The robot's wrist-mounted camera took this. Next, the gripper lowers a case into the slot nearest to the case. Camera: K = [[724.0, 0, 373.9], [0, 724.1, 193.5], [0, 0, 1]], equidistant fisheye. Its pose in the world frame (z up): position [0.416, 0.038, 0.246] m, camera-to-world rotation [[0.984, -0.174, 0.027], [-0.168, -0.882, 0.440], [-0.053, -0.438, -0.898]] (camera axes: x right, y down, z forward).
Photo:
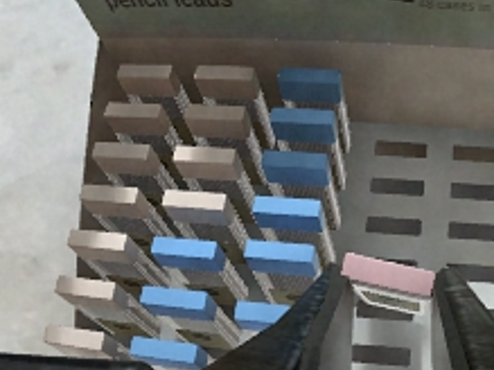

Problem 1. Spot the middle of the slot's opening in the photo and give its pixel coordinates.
[385, 310]
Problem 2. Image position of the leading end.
[398, 301]
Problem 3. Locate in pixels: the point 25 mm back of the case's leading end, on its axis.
[395, 294]
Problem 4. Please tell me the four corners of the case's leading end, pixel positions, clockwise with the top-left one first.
[370, 285], [430, 299], [426, 317], [366, 303]
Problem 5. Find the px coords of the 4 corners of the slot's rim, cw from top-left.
[357, 299], [415, 303], [413, 322], [355, 317]
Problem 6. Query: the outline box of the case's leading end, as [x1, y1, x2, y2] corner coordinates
[366, 285, 430, 317]
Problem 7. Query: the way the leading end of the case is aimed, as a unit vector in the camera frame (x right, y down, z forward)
[0.06, 0.22, 0.97]
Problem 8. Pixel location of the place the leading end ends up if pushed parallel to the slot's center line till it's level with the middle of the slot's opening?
[398, 309]
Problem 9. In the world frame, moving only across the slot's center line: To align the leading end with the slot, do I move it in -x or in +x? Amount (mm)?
-x, 4.1 mm
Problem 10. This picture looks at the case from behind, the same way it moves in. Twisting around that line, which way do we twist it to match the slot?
Counterclockwise.
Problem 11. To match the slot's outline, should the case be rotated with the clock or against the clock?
against
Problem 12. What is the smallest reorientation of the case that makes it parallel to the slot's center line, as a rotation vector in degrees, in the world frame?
[-13, 3, 0]
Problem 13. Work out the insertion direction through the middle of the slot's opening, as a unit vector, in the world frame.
[0.00, 0.00, -1.00]
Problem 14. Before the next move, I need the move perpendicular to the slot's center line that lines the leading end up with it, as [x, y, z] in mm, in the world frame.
[-4.1, 0.4, 0.0]
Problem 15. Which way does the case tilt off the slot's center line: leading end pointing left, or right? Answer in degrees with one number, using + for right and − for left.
+2
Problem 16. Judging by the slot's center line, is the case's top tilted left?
Yes
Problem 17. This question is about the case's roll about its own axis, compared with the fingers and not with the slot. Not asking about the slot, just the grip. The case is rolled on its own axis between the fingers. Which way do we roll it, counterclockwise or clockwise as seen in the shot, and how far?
Counterclockwise, 12°
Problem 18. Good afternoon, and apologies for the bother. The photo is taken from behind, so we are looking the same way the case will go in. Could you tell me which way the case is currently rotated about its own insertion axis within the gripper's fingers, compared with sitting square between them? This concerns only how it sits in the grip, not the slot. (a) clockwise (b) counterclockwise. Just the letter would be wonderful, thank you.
a
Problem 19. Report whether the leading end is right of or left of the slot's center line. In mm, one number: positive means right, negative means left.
+4.1
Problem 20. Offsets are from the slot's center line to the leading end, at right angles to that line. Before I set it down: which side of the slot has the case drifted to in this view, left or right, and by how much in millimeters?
Right, 4.1 millimeters
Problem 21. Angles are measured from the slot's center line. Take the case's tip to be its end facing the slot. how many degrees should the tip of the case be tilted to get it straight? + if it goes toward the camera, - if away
+13°
